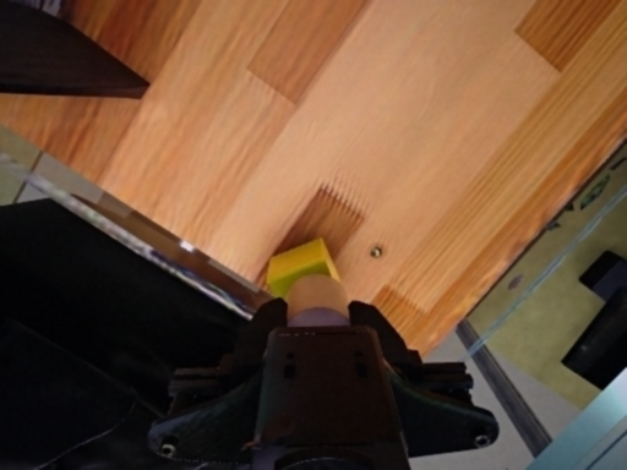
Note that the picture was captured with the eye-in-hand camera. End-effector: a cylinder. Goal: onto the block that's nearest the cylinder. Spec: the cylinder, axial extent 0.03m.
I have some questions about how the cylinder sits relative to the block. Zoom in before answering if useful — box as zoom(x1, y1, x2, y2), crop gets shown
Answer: zoom(230, 180, 420, 370)
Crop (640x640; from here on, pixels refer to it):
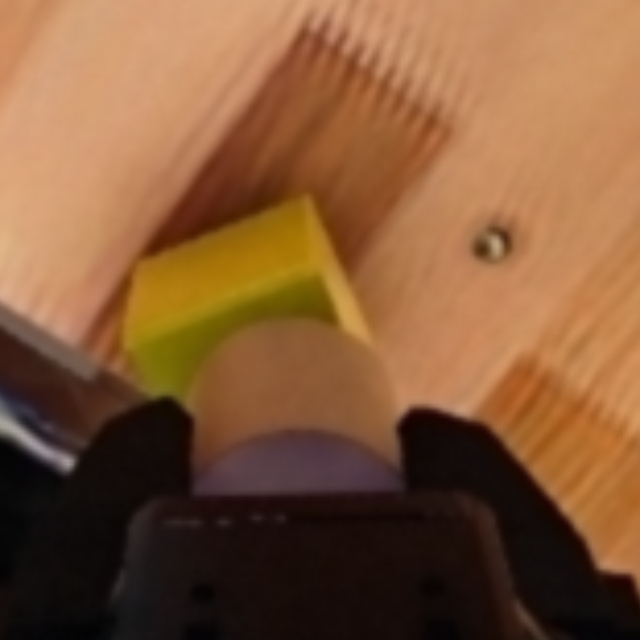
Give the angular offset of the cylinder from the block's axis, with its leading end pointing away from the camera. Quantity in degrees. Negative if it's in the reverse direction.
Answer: -2
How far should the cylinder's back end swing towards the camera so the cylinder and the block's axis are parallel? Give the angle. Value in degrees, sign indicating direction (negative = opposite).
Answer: +2
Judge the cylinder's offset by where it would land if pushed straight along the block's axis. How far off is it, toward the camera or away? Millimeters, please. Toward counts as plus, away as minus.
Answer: -1 mm
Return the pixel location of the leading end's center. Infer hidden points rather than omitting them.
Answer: [292, 412]
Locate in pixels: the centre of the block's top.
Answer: [256, 386]
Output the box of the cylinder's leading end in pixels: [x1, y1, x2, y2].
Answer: [186, 316, 399, 504]
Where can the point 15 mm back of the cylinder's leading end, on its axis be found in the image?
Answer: [295, 471]
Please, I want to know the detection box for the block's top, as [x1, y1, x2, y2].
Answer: [118, 262, 390, 503]
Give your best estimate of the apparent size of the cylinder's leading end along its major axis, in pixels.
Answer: 214
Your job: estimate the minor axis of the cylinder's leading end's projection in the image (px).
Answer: 188
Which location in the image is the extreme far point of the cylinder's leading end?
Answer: [296, 504]
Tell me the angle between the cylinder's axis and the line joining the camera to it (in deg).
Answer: 29
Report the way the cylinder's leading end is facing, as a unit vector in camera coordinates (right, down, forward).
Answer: [-0.01, -0.35, 0.94]
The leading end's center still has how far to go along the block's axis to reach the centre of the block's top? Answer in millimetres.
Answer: 6 mm
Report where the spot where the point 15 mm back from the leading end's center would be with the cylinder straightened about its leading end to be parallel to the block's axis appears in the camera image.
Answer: [296, 467]
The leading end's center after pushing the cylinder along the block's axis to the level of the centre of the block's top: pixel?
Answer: [291, 392]
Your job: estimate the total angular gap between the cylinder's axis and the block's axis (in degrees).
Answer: 2
